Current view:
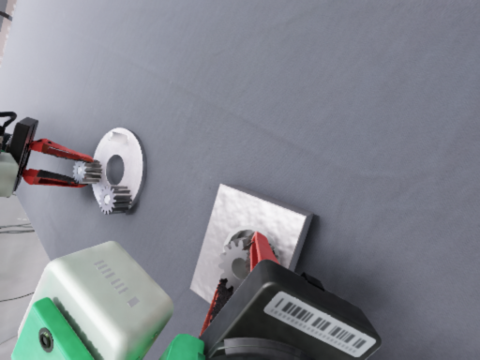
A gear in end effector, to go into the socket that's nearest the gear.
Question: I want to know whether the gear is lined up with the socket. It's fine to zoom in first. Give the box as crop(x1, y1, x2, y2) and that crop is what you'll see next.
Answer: crop(200, 210, 310, 320)
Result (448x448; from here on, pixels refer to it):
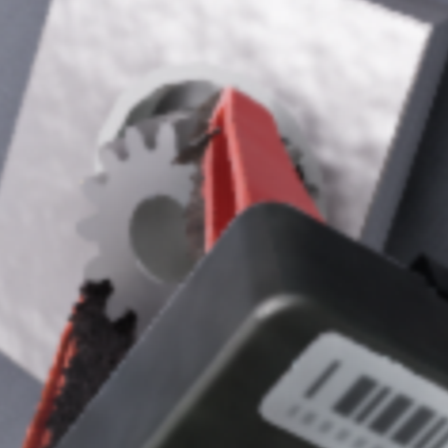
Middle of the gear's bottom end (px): (230, 206)
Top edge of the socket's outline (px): (201, 79)
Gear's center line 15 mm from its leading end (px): (192, 225)
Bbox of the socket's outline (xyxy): [108, 80, 308, 309]
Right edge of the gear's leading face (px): (325, 226)
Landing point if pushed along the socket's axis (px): (235, 202)

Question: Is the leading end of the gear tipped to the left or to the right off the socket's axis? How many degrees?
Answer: 5° right

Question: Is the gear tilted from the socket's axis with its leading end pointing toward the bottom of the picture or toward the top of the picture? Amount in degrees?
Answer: 2° down
